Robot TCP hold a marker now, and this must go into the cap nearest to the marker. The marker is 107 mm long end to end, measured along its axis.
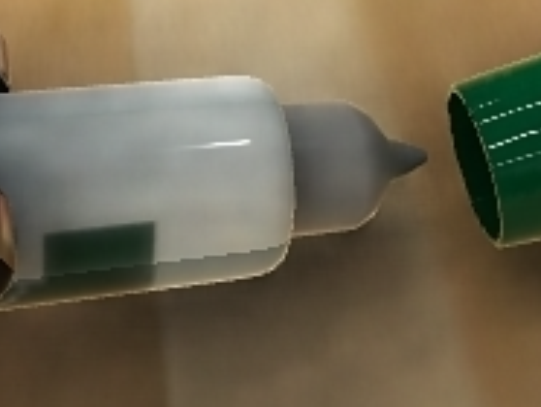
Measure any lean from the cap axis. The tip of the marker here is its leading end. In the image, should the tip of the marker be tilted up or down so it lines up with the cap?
up
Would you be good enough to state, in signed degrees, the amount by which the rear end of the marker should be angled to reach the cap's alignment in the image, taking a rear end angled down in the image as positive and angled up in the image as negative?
+9°
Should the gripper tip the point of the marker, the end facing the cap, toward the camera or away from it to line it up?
Toward the camera
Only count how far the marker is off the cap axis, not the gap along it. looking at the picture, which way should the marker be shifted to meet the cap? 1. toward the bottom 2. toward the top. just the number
1
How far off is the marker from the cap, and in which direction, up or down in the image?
2 mm up
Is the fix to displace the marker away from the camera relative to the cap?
No
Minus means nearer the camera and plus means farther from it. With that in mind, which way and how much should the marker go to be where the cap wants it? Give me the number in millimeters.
-4 mm
